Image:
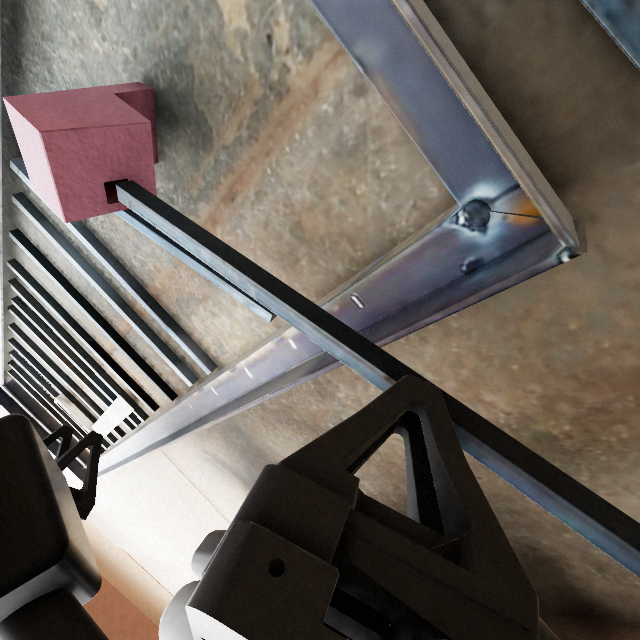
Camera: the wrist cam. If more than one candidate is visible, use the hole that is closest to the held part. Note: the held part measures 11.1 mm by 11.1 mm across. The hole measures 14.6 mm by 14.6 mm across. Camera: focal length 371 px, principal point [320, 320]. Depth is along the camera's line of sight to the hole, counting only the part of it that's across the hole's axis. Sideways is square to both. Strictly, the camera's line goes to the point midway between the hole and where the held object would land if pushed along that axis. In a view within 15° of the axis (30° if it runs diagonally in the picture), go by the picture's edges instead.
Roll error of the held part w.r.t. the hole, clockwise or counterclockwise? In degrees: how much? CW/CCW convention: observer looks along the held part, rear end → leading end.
clockwise, 0.1°
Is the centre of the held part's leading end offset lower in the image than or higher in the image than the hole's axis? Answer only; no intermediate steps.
higher
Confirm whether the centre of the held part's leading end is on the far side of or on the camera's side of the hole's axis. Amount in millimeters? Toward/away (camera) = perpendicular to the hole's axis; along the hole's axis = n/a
camera's side, 3 mm
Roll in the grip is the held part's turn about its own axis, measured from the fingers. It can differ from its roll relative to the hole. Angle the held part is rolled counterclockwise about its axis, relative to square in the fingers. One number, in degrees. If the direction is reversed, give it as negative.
0.1
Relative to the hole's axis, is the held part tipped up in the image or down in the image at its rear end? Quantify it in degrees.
up, 5.2°
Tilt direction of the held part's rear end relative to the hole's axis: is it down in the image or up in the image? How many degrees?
up, 5.2°
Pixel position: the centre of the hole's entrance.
[117, 191]
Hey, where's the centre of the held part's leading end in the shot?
[125, 190]
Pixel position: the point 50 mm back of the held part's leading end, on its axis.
[177, 227]
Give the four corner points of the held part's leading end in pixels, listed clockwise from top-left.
[114, 183], [132, 179], [135, 196], [118, 200]
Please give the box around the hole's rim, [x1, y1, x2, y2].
[103, 178, 130, 204]
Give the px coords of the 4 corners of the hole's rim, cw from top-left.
[103, 182], [128, 178], [130, 199], [107, 204]
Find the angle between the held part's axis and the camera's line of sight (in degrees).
37.4°
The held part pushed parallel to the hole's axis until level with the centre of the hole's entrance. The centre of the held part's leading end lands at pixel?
[119, 184]
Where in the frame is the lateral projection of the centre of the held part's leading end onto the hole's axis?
[123, 197]
